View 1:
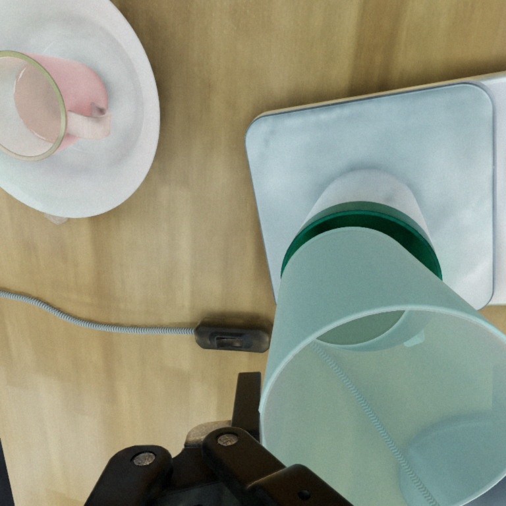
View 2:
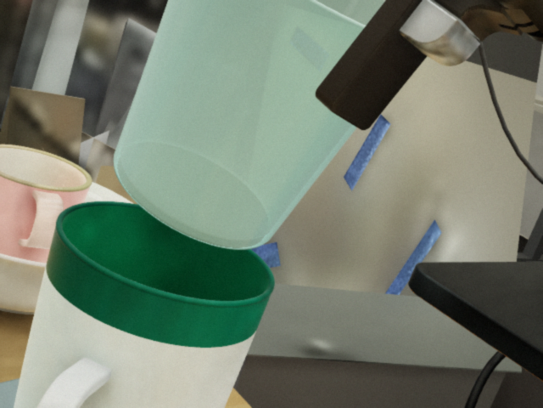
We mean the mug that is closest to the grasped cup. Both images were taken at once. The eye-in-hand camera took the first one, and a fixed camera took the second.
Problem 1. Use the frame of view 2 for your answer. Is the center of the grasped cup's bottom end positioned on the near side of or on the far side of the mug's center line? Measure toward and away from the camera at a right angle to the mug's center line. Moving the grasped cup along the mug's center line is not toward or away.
Far side
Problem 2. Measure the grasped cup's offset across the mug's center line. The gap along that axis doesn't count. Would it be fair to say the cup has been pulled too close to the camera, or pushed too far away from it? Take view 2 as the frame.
pushed
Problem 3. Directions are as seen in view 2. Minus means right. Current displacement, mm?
-2.5 mm
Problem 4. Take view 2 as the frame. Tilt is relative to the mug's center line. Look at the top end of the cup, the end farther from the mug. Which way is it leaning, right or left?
Right
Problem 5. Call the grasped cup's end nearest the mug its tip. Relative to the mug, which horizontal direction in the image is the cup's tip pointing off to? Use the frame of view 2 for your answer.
Left
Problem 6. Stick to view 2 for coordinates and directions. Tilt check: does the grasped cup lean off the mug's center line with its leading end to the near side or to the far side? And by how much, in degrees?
Far side, 9.4°
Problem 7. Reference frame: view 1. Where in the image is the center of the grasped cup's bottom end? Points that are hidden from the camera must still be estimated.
(347, 288)
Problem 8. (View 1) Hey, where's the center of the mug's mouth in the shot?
(357, 285)
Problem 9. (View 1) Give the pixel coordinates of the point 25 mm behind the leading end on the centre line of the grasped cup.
(357, 318)
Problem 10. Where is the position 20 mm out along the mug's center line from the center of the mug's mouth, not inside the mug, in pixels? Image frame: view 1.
(355, 306)
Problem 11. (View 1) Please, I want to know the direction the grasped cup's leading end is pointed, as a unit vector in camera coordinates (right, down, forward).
[0.02, -0.39, 0.92]
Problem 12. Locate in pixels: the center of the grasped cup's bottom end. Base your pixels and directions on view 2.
(193, 195)
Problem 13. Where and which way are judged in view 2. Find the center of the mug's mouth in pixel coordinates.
(168, 247)
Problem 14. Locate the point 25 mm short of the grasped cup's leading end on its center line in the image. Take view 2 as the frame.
(227, 134)
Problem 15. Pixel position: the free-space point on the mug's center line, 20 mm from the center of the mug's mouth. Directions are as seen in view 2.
(186, 192)
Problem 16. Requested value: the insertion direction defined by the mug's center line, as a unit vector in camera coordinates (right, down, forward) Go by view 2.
[-0.32, 0.91, 0.27]
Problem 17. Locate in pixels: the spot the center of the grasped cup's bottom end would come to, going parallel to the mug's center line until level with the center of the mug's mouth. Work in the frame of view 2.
(178, 242)
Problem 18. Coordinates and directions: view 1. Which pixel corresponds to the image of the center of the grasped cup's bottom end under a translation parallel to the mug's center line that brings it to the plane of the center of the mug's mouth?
(350, 271)
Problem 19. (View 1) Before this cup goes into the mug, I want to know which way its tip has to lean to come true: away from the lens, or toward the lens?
Toward the lens
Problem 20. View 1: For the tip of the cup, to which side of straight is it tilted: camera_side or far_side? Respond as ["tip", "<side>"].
["tip", "far_side"]
